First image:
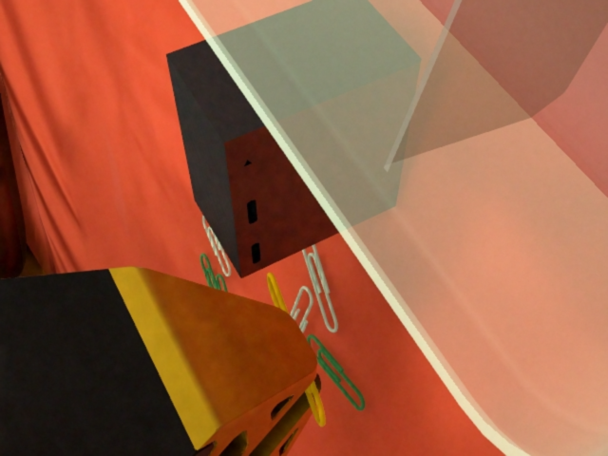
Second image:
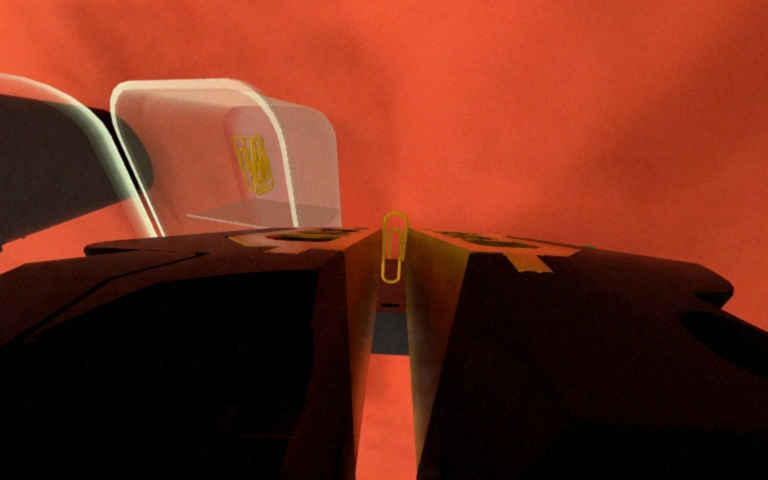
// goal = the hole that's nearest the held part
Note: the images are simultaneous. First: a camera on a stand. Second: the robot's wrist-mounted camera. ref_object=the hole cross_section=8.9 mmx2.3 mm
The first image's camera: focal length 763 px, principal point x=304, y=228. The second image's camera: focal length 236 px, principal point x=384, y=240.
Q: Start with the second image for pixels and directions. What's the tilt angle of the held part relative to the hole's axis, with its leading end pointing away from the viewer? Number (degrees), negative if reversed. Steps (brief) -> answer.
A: Leading end at x=390, y=282
30 mm back along its center line: x=393, y=223
If it were straight, that would be at x=392, y=216
The difference has a component of 5.4 px toward the viewer
At about 1.04 px/mm, that's 5.4 / 1.04 = 5.2 mm
Its back end leans asin(5.2 / 30) = 10° that way, so its leading end points away from the viewer
=> 10
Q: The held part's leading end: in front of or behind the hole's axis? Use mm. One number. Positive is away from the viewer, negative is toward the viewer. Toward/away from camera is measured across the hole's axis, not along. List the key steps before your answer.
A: The second image: leading end at x=390, y=282, hole at x=389, y=305
The first image: leading end at x=268, y=274, hole at x=252, y=212
Let g be the gap along the axis, d the offset away from the second image's camera, and s the offset to the right in the second image
s ≈ 0.0 mm
In the second image it looks 9.2 mm out along the axis: 0.74 g + 0.67 d = 9.2
In the first image it looks -4.3 mm across the axis (right is positive): 0.97 d - 0.25 s = -4.3
Solving: g = 16.4 mm, d = -4.4 mm
=> -4.4
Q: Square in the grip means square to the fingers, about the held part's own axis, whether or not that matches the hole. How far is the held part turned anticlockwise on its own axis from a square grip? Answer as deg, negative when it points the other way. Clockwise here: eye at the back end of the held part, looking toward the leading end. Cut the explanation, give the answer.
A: -2
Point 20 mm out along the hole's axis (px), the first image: x=294, y=278
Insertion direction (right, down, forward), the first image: [-0.49, -0.72, 0.49]
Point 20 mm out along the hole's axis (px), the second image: x=390, y=270
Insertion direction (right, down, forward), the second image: [-0.01, 0.89, 0.45]
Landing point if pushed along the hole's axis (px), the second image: x=389, y=312
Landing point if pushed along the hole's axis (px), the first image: x=234, y=219
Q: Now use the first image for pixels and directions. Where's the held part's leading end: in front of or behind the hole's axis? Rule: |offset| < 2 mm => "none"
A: none
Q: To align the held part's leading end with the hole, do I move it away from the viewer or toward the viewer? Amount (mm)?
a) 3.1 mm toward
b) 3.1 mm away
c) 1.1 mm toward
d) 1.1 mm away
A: d
